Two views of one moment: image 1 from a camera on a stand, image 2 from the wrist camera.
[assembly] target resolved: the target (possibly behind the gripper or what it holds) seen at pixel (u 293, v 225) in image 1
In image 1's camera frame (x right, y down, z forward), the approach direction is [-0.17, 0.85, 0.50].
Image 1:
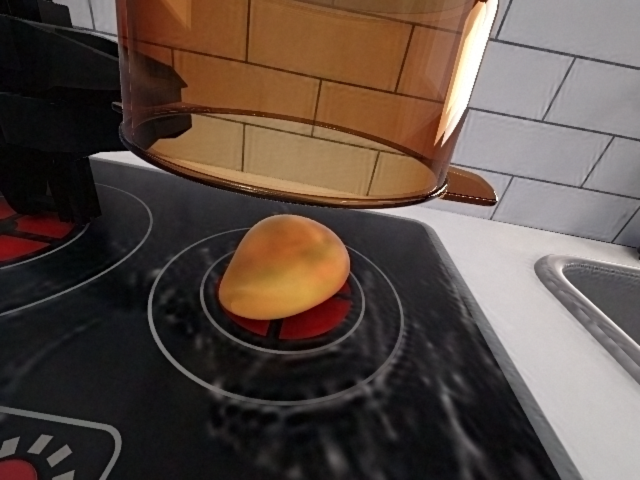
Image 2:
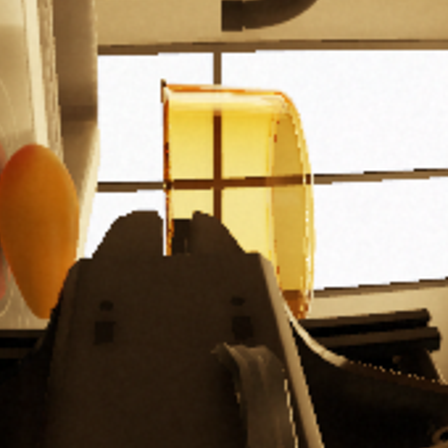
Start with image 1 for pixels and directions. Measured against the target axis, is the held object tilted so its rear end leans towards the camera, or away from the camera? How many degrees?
Towards, 0.2 degrees
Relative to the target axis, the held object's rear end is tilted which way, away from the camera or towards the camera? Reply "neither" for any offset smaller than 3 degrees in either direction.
neither
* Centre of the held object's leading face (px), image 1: x=296, y=145
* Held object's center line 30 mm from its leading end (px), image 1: x=313, y=17
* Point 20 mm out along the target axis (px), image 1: x=301, y=167
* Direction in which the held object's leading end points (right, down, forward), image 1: [-0.17, 0.85, 0.50]
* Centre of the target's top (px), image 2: x=78, y=217
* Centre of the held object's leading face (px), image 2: x=165, y=220
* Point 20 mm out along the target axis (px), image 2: x=143, y=215
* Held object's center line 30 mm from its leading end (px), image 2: x=263, y=216
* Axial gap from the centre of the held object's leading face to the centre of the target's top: 26.5 mm
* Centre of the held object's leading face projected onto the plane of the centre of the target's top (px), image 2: x=77, y=222
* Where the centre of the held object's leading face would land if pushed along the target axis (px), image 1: x=286, y=225
